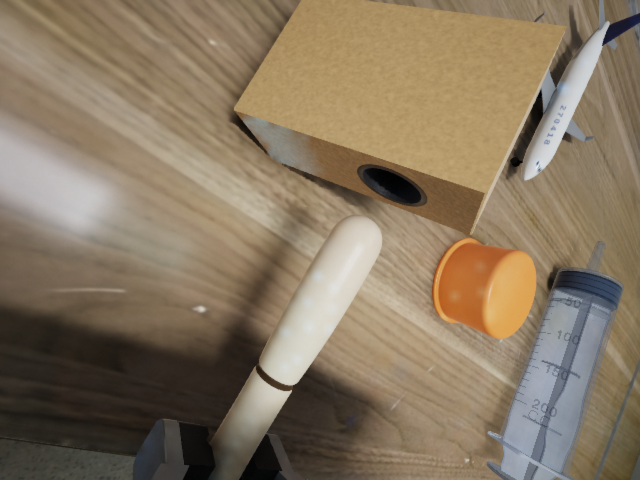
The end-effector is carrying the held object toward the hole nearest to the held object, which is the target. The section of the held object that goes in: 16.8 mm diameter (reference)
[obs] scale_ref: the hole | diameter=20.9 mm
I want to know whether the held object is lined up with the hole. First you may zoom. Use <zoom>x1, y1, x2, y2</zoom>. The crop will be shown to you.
<zoom>170, 90, 560, 480</zoom>
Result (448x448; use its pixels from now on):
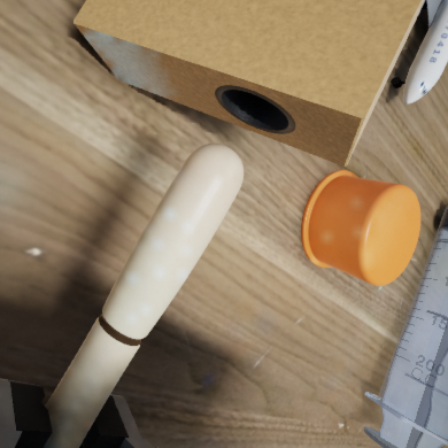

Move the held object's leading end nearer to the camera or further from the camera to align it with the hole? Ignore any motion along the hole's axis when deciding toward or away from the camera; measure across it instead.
Further

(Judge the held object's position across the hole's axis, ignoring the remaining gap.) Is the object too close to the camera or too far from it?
Too close

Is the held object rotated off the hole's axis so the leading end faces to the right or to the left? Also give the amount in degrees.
3 deg right

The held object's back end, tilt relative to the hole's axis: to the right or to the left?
Left

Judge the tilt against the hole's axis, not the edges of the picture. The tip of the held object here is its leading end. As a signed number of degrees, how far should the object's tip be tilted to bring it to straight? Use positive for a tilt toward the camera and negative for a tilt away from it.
-8°

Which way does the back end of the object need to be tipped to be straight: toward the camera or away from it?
The back end needs to be tipped toward the camera.
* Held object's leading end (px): (228,147)
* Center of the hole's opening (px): (254,111)
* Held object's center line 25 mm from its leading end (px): (180,228)
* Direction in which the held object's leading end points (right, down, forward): [0.51, -0.86, -0.01]
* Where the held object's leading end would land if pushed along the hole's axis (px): (253,101)
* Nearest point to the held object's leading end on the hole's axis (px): (230,154)
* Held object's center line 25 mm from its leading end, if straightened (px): (184,231)
